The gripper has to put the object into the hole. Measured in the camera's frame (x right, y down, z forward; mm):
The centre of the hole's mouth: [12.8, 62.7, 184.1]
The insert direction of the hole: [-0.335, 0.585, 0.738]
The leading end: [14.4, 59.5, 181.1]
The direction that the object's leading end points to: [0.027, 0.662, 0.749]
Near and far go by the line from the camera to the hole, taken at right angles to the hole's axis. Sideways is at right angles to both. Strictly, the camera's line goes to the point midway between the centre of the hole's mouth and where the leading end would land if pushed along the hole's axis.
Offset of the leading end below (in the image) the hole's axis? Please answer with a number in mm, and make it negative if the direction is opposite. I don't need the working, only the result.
-0.4
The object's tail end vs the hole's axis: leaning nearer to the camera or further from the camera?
Nearer
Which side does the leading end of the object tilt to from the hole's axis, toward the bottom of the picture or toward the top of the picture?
Down
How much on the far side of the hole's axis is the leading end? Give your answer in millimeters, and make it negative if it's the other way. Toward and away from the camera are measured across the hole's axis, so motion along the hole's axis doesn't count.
+0.4
